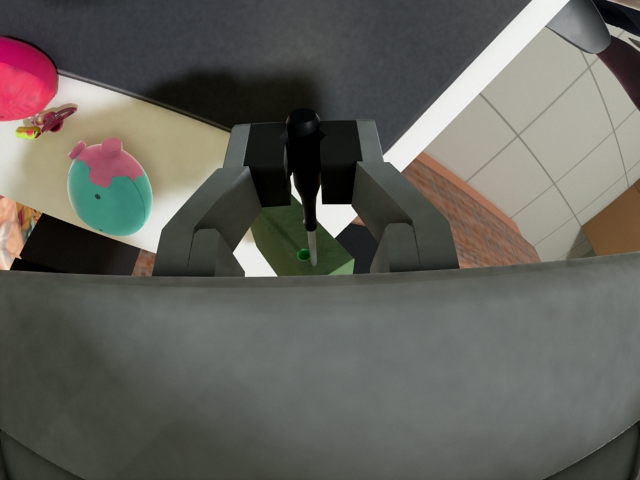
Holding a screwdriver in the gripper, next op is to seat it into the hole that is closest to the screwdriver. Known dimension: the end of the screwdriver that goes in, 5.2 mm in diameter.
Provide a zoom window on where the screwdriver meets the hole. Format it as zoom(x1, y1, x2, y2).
zoom(270, 210, 370, 310)
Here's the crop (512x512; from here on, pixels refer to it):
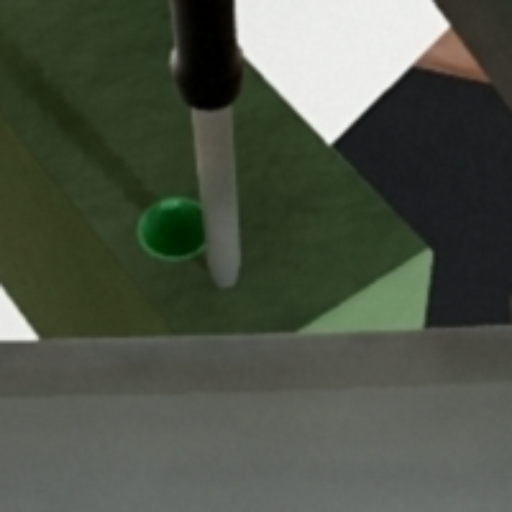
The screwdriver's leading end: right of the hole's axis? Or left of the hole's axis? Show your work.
Leading end at x=225, y=283, hole at x=175, y=228
Gap along the axis ≈ 0.1 mm
Pushed straight in, it lands at x=225, y=284
Its miss has a component of 44.5 px right
Scale that way ≈ 10.17 px/mm
Offset = 44.5 / 10.17 = 4.4 mm
Final answer: right
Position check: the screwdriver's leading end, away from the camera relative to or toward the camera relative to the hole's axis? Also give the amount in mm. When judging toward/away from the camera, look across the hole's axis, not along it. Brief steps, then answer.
Leading end at x=225, y=283, hole at x=175, y=228
Gap along the axis ≈ 0.1 mm
Pushed straight in, it lands at x=225, y=284
Its miss has a component of 60.4 px toward the camera
Scale that way ≈ 8.42 px/mm
Offset = 60.4 / 8.42 = 7.2 mm
Final answer: 7.2 mm toward
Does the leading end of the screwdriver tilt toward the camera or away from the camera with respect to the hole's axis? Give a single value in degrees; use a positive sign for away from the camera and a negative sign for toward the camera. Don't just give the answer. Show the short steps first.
Leading end at x=225, y=283
30 mm back along its center line: x=212, y=123
If it were straight, that would be at x=210, y=82
The difference has a component of 38.5 px toward the camera
At about 9.56 px/mm, that's 38.5 / 9.56 = 4.0 mm
Its back end leans asin(4.0 / 30) = 8° that way, so its leading end points away from the camera
Final answer: 8
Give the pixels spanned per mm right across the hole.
10.0
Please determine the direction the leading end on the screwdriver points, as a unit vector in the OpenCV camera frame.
[0.02, 0.50, 0.86]
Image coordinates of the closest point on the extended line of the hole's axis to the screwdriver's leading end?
x=175, y=228
